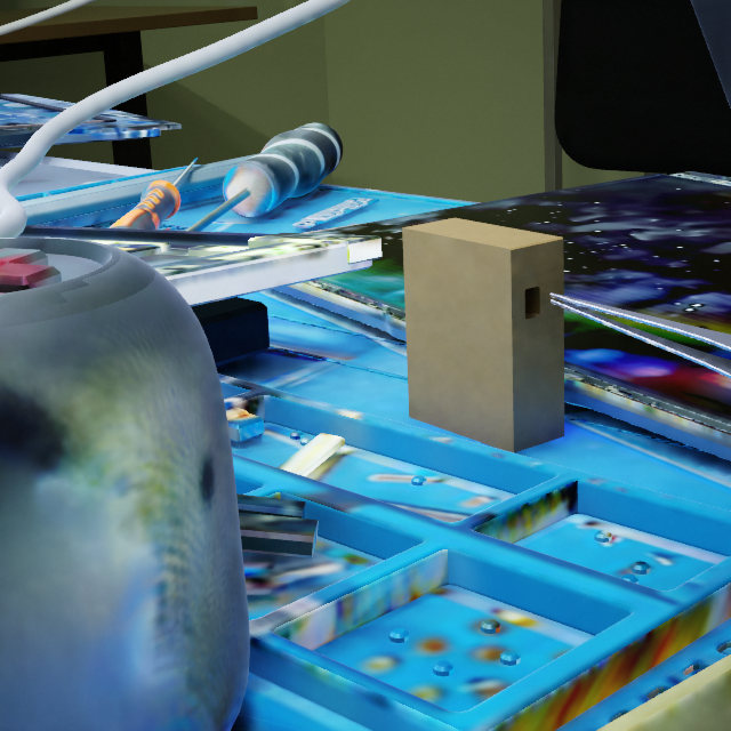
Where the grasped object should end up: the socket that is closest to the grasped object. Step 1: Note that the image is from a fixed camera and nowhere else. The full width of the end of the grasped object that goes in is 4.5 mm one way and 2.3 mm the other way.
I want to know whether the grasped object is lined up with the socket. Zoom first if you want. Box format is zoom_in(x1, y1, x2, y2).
zoom_in(500, 200, 650, 350)
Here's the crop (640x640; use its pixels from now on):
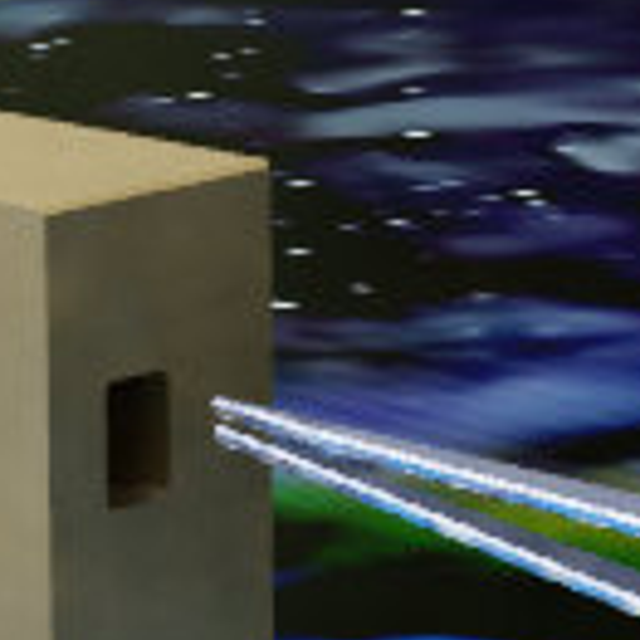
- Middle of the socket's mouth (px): (137, 440)
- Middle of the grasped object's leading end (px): (218, 419)
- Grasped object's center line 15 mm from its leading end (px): (468, 498)
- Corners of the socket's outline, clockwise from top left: (105, 383), (168, 368), (169, 496), (106, 512)
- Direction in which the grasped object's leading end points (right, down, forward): [-0.69, -0.28, 0.67]
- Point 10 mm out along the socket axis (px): (286, 474)
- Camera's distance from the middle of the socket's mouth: 30.6 cm
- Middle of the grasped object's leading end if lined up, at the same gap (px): (190, 452)
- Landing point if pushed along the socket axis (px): (164, 407)
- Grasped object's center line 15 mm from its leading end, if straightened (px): (449, 471)
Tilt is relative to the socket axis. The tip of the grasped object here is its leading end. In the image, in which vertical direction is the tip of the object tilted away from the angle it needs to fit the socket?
Up
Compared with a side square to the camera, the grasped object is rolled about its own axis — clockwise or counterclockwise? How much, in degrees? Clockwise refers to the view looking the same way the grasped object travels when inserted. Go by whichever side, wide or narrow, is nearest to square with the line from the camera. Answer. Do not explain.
32 degrees counterclockwise
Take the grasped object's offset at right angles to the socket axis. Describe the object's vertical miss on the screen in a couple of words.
Too far up
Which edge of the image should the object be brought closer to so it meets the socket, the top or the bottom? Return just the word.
bottom
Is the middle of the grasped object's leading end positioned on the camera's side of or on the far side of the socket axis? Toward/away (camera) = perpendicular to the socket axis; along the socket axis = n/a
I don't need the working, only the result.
Far side
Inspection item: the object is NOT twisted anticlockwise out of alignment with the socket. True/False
False
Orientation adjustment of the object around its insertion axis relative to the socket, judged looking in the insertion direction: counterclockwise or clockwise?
clockwise
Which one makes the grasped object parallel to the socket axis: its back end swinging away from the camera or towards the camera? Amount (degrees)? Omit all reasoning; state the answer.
7 degrees towards
